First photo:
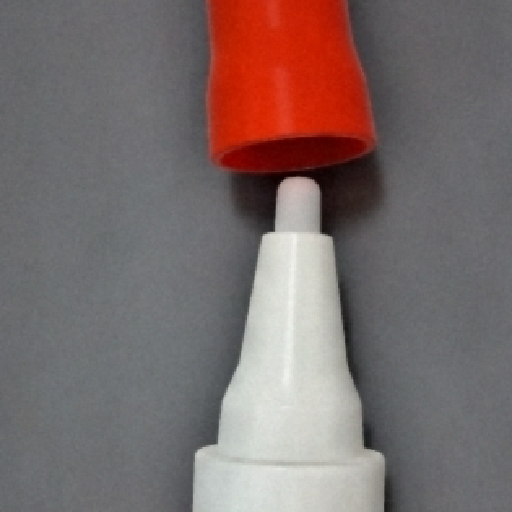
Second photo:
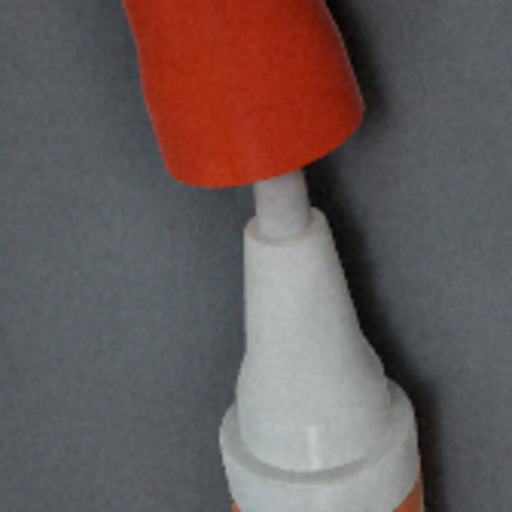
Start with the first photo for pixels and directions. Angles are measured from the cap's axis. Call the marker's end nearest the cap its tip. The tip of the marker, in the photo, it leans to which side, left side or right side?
right
